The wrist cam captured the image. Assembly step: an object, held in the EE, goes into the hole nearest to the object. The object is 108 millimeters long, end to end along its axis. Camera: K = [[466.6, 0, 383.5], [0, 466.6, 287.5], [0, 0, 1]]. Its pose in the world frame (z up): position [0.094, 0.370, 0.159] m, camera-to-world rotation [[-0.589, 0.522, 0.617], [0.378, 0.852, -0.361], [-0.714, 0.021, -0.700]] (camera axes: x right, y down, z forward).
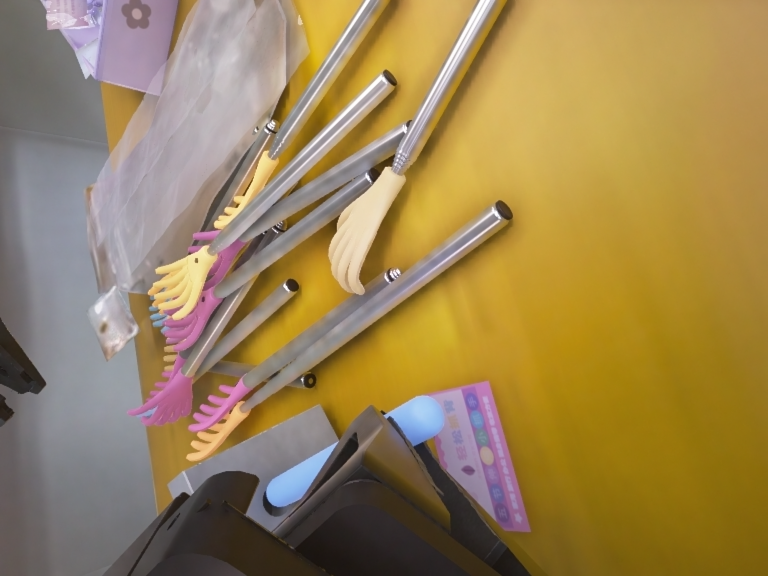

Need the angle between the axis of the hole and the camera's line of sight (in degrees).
28 deg
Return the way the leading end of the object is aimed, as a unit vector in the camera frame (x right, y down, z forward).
[-0.59, 0.51, 0.63]
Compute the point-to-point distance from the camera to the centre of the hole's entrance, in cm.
23.6 cm
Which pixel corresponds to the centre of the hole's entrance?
(276, 500)
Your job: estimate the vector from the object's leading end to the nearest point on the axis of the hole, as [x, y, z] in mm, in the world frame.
[0.0, 2.6, 0.2]
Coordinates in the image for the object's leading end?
(277, 493)
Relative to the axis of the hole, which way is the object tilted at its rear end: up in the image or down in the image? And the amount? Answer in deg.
down, 1 deg
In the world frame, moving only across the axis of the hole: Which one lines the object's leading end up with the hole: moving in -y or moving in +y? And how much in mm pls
+y, 2.6 mm
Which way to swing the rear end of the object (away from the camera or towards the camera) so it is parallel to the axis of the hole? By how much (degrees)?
away, 1 deg
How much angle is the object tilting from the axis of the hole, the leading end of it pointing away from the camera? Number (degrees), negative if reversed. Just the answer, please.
1
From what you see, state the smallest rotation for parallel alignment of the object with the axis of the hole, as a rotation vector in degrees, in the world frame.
[0, -1, 1]
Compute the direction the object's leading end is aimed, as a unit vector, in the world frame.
[1.00, -0.02, -0.01]
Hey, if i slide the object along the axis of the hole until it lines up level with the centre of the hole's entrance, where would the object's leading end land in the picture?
(275, 494)
